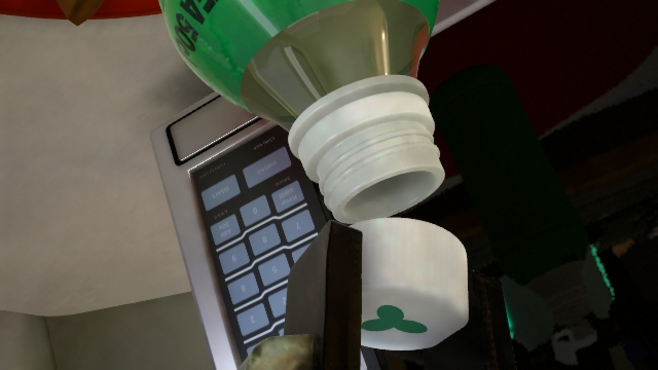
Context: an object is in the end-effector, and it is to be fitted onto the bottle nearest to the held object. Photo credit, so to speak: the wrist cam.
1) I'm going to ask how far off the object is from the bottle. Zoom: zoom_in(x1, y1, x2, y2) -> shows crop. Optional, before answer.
zoom_in(280, 130, 520, 370)
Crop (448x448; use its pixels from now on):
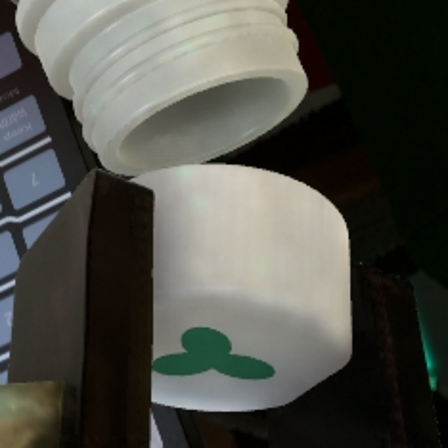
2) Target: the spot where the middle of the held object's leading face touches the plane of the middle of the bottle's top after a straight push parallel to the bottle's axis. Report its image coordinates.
(187, 159)
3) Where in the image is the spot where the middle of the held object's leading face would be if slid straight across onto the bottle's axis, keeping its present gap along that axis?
(236, 202)
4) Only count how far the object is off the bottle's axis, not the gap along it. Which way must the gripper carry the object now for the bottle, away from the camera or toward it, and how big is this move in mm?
Toward the camera, 8.7 mm.
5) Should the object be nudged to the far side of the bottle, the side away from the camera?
No
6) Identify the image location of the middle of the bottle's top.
(205, 126)
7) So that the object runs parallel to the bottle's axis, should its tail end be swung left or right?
right
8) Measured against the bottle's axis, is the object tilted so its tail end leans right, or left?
left
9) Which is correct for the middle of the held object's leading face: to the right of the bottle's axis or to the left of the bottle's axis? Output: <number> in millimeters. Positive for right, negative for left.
-3.4
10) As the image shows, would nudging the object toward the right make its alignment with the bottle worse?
No
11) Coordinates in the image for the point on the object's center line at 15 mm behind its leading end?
(213, 348)
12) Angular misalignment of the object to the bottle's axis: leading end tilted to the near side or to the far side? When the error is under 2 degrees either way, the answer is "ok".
far side
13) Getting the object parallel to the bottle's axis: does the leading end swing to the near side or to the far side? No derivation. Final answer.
near side
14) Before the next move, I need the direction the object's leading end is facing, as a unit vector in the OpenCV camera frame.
[0.08, -0.80, 0.59]
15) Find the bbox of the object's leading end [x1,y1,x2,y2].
[88, 159, 348, 294]
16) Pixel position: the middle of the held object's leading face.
(216, 232)
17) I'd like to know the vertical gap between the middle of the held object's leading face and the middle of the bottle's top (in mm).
9.7 mm
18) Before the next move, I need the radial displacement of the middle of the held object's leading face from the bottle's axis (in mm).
9.4 mm
